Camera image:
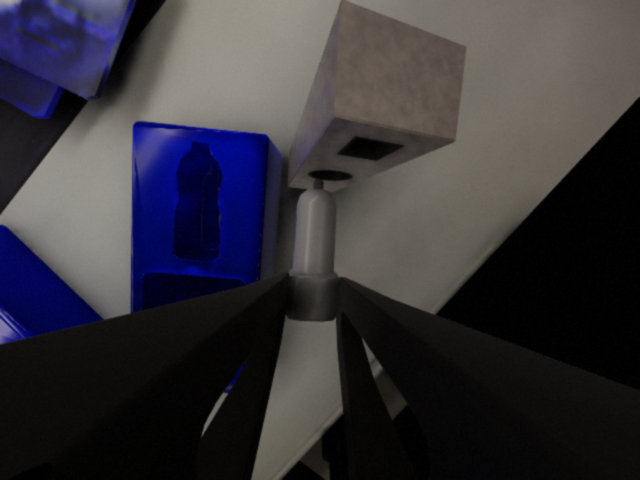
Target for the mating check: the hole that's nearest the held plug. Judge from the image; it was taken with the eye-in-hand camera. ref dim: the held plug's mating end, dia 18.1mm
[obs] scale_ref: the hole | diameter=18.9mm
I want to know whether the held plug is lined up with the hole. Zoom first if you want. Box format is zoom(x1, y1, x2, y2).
zoom(190, 130, 390, 330)
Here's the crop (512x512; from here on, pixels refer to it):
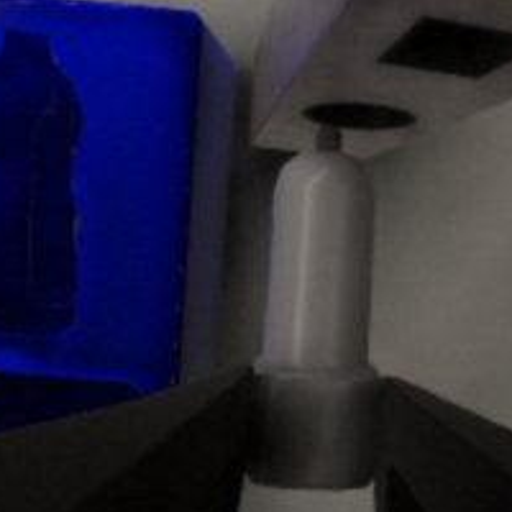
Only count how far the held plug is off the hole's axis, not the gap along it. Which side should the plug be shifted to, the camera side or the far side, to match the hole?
The far side, 7.5 mm.
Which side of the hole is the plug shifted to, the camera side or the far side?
The camera side, 7.5 mm.
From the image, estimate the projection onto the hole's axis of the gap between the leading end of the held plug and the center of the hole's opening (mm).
3.4
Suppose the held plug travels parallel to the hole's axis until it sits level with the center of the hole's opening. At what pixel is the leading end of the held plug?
(330, 105)
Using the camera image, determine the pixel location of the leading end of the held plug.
(329, 125)
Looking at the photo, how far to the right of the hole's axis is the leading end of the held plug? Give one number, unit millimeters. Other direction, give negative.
-5.3
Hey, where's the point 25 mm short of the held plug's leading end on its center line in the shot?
(321, 264)
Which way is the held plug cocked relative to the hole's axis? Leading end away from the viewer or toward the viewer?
away
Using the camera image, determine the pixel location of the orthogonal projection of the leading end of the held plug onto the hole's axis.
(357, 135)
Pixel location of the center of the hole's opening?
(358, 117)
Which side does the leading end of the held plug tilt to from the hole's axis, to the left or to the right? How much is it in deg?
0.4 deg left
